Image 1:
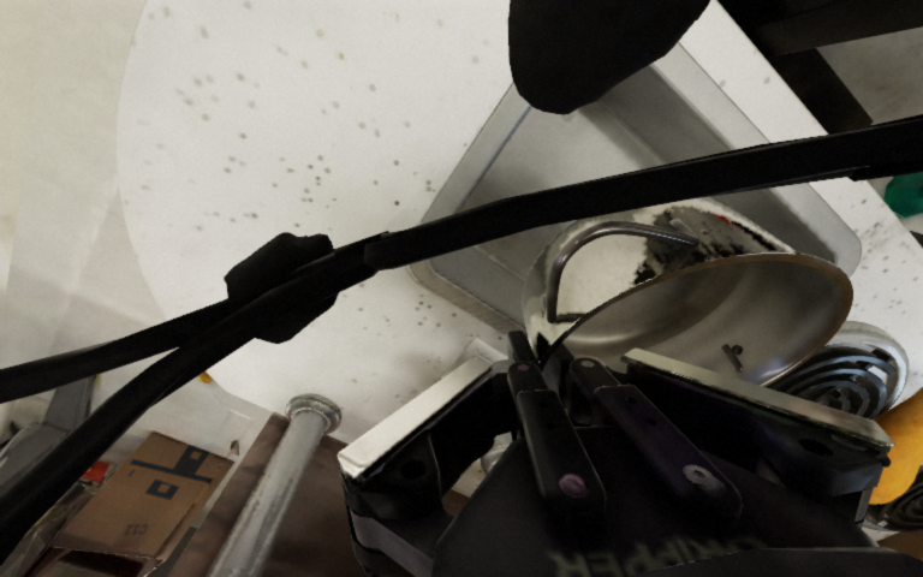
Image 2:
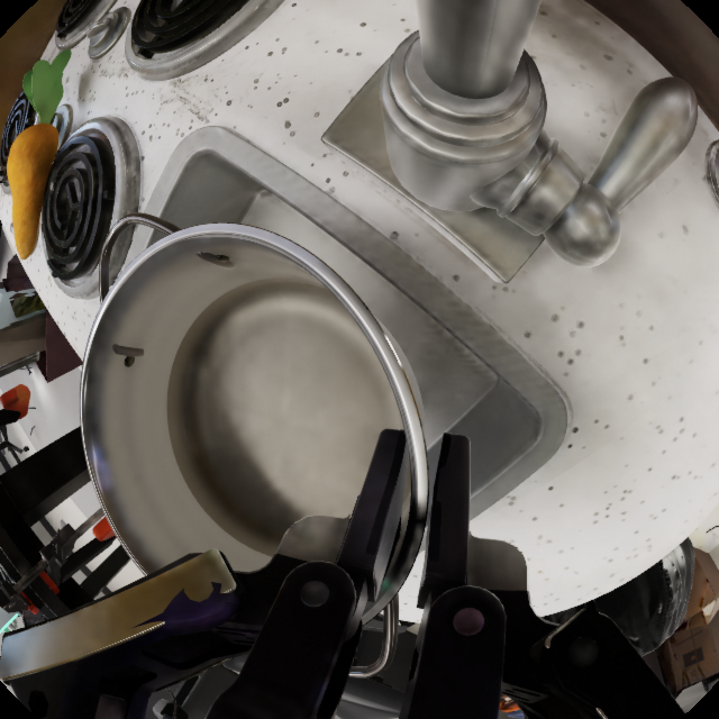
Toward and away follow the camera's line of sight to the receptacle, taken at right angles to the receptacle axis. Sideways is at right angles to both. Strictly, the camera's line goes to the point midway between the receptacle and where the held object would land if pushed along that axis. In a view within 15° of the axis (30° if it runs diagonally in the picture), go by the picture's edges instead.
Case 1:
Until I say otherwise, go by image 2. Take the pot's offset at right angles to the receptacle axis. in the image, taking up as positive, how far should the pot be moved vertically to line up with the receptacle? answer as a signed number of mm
+14.4 mm

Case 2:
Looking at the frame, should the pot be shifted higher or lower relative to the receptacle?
Higher

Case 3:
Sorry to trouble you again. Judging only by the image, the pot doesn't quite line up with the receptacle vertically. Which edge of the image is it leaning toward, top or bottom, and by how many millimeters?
Bottom, 14.4 mm

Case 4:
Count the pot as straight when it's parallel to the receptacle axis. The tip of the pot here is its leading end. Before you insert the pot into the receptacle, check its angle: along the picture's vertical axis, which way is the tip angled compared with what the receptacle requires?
Down

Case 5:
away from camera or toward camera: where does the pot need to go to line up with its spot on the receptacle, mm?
away from camera, 11.1 mm

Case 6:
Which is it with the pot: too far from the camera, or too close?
Too close to the camera, 11.1 mm.

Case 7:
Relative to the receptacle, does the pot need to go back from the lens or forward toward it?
Back from the lens, 11.1 mm.
